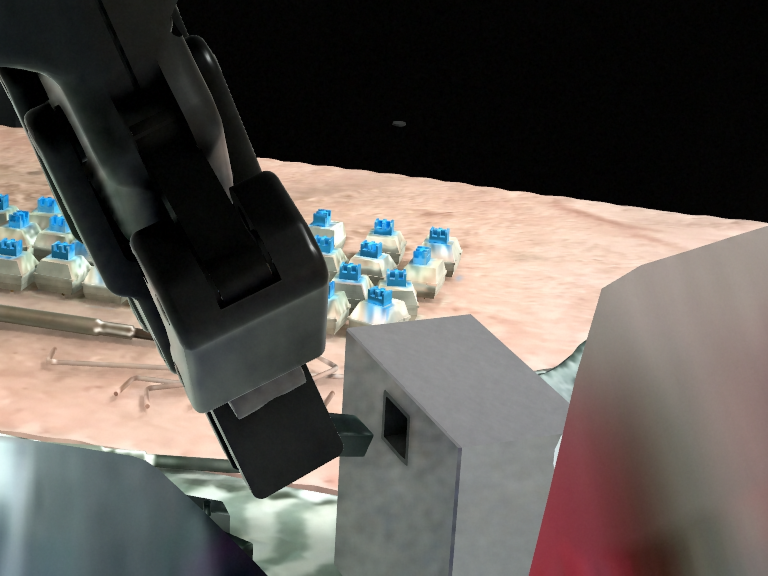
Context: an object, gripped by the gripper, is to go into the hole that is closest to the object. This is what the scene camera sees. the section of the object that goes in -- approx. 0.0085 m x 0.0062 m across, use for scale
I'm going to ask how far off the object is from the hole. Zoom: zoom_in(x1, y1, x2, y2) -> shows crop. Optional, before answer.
zoom_in(320, 390, 450, 520)
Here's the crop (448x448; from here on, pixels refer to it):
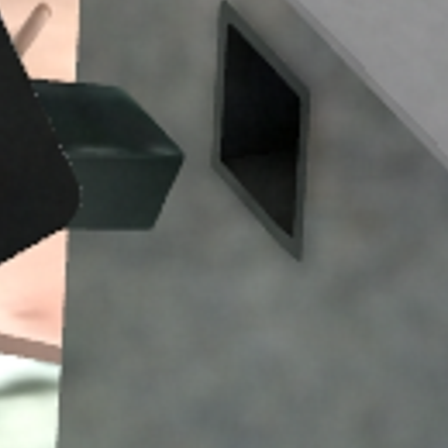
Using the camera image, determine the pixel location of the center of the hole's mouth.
[260, 130]
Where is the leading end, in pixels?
[160, 171]
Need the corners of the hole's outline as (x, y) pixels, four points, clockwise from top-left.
[227, 18], [302, 99], [293, 243], [218, 159]
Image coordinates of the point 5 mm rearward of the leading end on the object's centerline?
[90, 164]
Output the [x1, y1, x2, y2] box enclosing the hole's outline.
[218, 18, 302, 243]
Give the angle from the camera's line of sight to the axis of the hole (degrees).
68 degrees
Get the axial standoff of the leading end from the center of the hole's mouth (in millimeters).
8.4 mm
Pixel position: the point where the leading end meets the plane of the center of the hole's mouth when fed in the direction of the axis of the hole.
[282, 154]
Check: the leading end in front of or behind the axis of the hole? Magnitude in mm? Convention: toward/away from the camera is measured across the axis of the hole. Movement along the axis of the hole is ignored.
In front, 3.2 mm
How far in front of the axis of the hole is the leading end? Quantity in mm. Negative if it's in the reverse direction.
+3.2
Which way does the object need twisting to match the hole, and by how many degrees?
Counterclockwise, 15°
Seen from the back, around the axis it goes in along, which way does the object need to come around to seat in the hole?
Counterclockwise
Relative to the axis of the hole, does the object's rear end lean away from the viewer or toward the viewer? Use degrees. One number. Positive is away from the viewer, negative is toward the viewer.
-8
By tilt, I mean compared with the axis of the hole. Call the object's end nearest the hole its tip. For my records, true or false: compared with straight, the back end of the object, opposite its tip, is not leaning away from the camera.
True
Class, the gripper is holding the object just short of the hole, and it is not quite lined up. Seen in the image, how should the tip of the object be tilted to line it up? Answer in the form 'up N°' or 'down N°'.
up 12°
